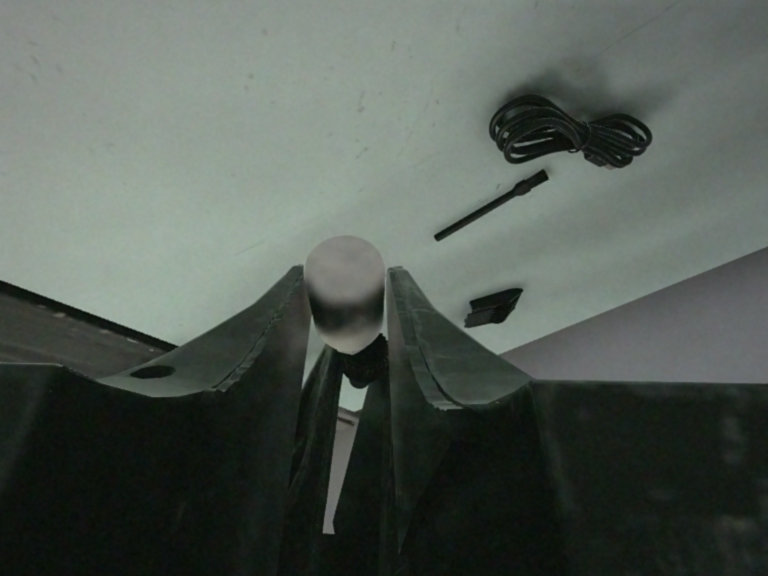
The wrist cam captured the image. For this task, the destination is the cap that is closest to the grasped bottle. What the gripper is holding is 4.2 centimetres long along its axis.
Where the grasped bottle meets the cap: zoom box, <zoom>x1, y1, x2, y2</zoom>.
<zoom>260, 200, 440, 380</zoom>
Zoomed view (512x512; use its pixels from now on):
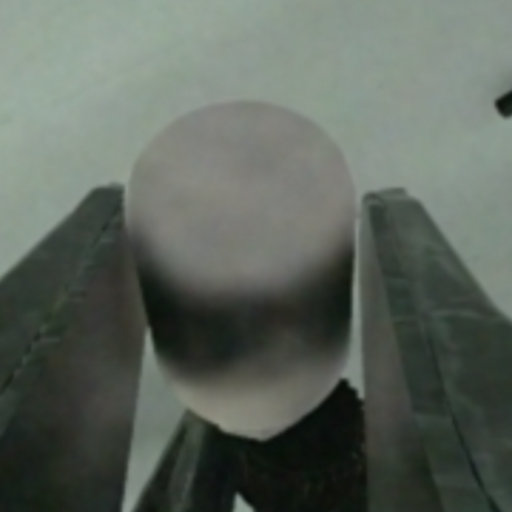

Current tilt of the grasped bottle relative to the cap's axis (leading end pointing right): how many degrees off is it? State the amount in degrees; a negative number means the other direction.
5

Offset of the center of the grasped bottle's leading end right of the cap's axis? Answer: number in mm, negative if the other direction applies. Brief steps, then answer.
Leading end at (257,389), cap at (300,417)
Gap along the axis ≈ 3.7 mm
Pushed straight in, it lands at (254,406)
Its miss has a component of 46.8 px left
Scale that way ≈ 8.99 px/mm
Offset = 46.8 / 8.99 = 5.2 mm
Answer: -5.2

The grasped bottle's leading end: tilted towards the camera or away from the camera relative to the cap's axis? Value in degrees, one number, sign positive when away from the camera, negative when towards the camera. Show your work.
If it were straight, the grasped bottle would be seen about 31° from end-on
It's seen about 25° from end-on
Its back end leans 31 - 25 = 6° towards the camera, so its leading end points away from the camera
Answer: 6

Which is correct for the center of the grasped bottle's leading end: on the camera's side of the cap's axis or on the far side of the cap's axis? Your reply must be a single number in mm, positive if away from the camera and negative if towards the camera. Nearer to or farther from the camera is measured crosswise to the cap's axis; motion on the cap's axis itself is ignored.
0.4

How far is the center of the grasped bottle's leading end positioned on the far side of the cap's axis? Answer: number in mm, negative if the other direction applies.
0.4
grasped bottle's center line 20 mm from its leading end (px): (250,304)
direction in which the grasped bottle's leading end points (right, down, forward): [-0.02, 0.50, 0.87]
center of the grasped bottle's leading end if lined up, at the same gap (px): (303,400)
